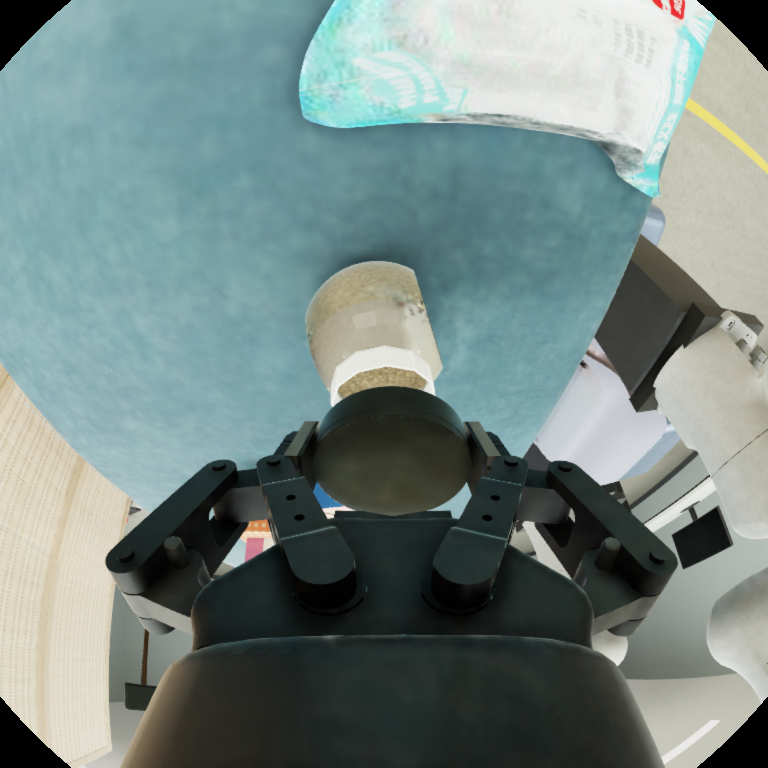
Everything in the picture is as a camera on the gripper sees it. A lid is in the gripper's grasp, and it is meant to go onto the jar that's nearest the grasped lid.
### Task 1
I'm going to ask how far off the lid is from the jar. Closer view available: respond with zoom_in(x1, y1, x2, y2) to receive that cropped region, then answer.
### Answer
zoom_in(220, 260, 520, 560)
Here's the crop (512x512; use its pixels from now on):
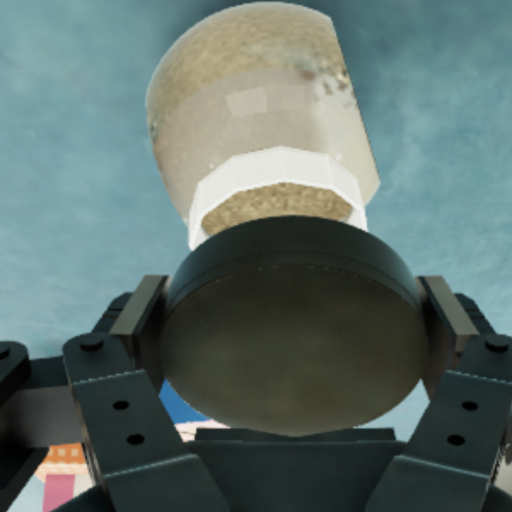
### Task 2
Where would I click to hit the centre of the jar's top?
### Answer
(280, 242)
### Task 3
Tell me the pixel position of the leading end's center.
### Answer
(293, 316)
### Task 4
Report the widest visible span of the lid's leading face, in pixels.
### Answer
251 px
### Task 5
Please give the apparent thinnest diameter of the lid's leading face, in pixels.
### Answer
176 px
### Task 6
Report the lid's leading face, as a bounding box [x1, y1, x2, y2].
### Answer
[167, 214, 419, 390]
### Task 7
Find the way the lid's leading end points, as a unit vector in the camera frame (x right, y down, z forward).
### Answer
[0.02, -0.58, 0.81]
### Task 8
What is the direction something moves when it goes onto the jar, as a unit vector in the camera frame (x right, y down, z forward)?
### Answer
[-0.09, -0.75, 0.66]
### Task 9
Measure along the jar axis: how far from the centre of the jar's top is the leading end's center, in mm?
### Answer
38.7 mm
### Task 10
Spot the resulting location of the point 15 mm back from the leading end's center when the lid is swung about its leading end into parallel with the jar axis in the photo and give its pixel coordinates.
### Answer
(299, 368)
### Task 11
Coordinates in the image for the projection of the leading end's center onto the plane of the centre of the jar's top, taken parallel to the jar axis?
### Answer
(280, 205)
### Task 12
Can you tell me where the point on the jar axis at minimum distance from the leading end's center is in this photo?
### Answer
(292, 348)
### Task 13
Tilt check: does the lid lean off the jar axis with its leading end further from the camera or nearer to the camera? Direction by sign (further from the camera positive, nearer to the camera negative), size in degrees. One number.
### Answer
13.3
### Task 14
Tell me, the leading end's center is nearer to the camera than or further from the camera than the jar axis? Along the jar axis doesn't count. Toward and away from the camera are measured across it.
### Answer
Nearer
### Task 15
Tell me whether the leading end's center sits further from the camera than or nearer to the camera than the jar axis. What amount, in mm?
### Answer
Nearer, 17.9 mm
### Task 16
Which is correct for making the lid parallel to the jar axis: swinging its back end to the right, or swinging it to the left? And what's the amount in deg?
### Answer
Right, 5.0°
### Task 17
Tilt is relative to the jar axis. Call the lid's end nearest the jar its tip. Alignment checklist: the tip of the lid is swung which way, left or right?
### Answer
right
